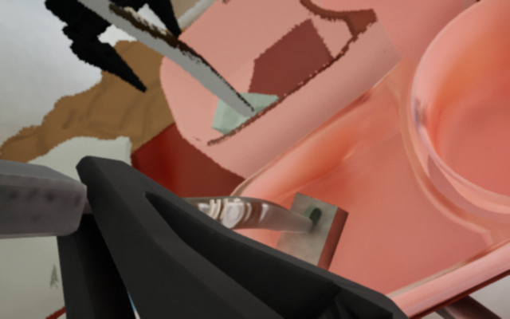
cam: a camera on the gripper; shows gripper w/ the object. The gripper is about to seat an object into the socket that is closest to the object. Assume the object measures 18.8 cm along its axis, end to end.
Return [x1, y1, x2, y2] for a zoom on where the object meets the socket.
[270, 180, 370, 280]
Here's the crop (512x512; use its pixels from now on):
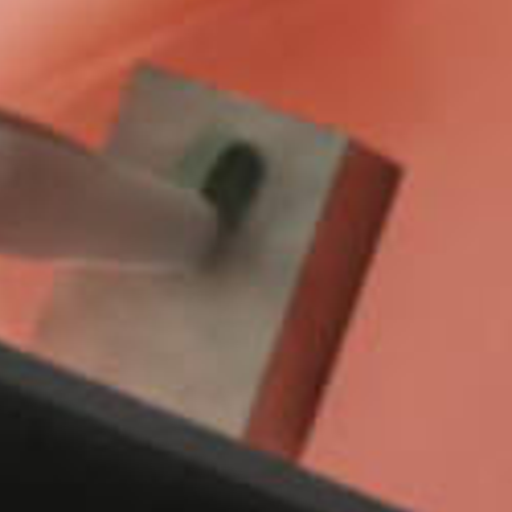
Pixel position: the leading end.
[183, 229]
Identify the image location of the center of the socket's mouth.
[215, 178]
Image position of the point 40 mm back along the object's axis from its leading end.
[59, 220]
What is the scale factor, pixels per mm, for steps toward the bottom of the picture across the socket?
9.4
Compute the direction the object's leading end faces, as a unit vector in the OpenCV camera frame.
[0.39, 0.17, 0.91]
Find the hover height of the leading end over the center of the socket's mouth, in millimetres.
1 mm
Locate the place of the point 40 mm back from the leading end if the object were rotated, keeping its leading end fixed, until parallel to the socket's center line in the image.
[48, 185]
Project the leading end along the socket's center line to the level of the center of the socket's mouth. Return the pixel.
[187, 230]
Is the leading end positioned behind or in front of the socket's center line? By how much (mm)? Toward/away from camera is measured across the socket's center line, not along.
Behind, 1 mm
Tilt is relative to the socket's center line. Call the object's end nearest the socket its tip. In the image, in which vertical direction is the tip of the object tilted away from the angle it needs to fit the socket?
Up
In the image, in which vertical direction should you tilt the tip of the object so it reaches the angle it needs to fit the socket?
Down
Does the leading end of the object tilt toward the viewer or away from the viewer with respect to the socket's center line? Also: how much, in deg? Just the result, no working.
Away, 3°
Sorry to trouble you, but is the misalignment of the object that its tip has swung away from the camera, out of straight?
Yes
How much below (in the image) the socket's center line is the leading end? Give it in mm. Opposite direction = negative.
6
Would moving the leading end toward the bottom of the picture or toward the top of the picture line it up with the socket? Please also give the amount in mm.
Up, 6 mm
